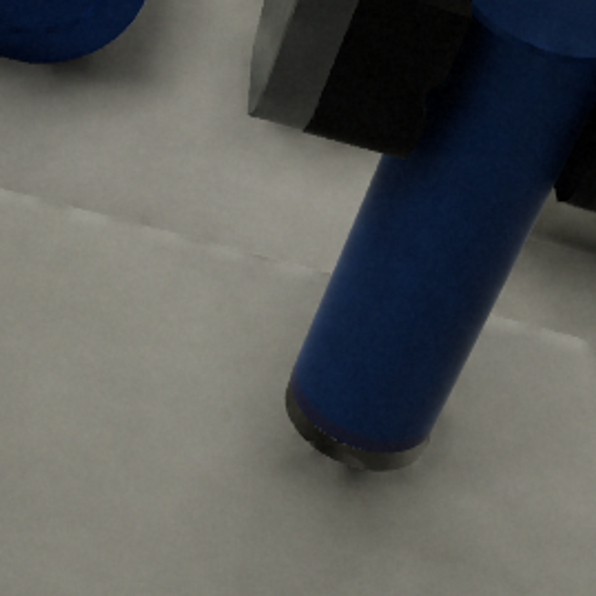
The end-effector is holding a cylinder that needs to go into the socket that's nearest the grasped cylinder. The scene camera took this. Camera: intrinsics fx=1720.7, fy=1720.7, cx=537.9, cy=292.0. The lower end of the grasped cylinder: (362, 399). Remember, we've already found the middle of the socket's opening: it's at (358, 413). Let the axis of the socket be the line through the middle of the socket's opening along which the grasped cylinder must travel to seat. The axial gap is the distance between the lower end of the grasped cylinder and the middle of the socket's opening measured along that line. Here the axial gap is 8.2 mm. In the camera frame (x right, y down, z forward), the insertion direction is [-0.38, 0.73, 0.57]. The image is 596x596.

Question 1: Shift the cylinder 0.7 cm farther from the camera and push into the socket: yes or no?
Yes. It's already straight, so go ahead.
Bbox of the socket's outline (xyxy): [287, 359, 429, 469]
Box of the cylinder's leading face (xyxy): [289, 346, 433, 456]
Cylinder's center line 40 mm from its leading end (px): (503, 98)
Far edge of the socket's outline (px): (379, 369)
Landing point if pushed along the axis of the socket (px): (337, 452)
